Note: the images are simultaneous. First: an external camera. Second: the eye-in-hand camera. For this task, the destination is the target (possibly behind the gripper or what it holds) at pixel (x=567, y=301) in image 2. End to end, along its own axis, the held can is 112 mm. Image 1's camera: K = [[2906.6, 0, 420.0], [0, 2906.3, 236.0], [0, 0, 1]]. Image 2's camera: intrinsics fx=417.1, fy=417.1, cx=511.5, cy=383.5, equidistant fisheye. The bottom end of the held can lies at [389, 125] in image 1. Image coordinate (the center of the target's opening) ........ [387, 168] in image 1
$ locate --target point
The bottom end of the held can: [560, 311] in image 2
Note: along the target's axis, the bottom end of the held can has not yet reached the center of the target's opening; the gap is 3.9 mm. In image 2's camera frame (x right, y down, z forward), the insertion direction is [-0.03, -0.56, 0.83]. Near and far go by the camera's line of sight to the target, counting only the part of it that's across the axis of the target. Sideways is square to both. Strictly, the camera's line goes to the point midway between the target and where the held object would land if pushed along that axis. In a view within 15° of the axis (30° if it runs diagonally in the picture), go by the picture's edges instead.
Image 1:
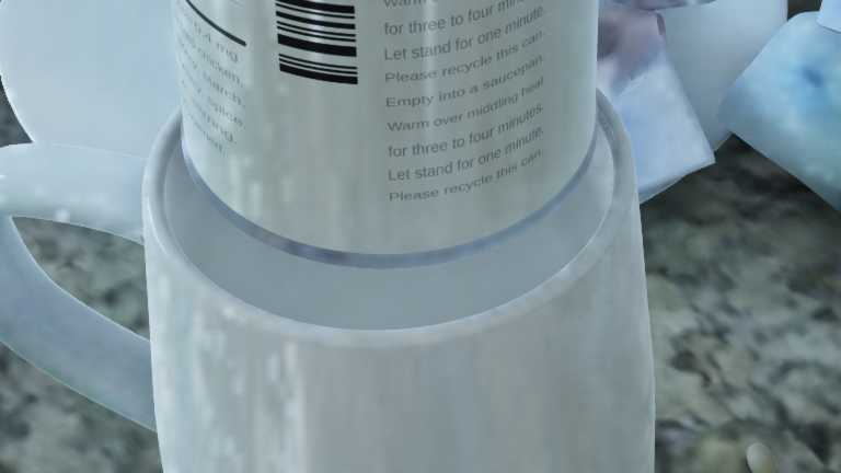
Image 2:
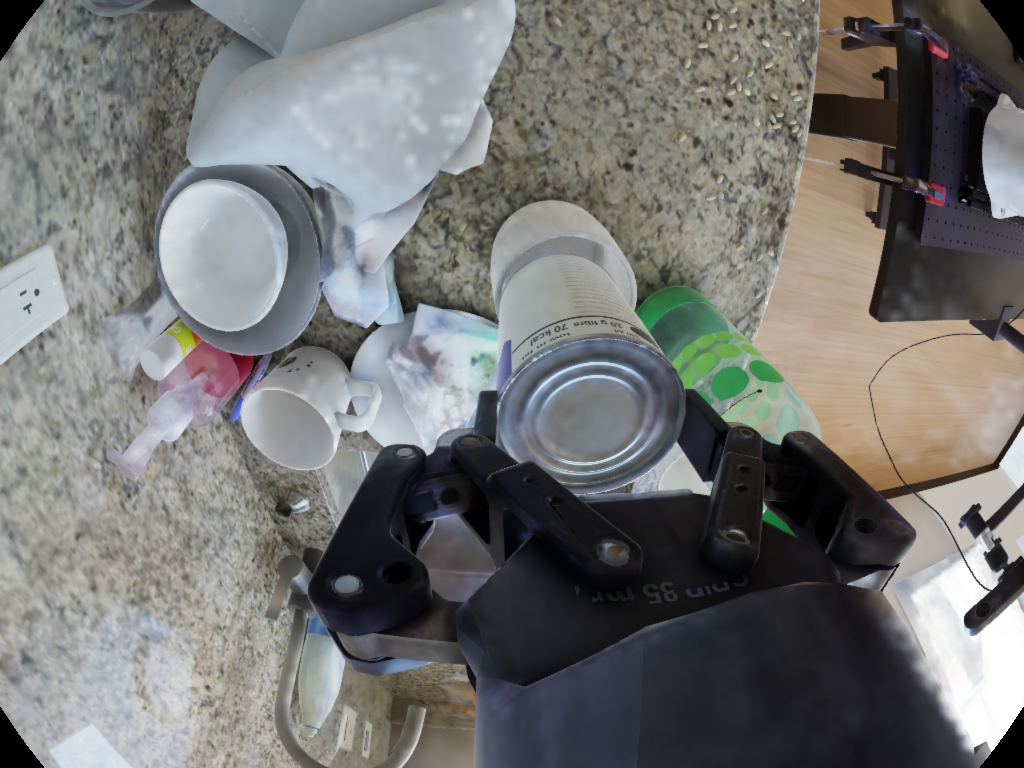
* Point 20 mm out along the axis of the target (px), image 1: [381, 82]
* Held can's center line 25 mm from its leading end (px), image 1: [386, 17]
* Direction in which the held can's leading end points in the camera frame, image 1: [0.02, 0.72, 0.69]
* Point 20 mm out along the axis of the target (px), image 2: [572, 314]
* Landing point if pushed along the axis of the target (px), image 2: [559, 309]
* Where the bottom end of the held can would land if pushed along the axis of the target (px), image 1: [390, 141]
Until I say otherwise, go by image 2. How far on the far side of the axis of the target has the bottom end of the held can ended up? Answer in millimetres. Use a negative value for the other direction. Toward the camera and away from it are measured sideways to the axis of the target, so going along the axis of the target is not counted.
3.5
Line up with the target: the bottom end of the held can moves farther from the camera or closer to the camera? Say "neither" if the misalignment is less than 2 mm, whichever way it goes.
Closer
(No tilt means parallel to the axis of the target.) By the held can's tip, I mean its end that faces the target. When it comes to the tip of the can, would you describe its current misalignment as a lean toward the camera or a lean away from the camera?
Away
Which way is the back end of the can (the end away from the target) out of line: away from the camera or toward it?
Toward it
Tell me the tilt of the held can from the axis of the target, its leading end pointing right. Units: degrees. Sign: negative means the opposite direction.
0
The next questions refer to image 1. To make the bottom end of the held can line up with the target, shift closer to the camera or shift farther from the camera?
Closer
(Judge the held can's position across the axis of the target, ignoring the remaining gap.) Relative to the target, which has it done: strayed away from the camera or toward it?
away
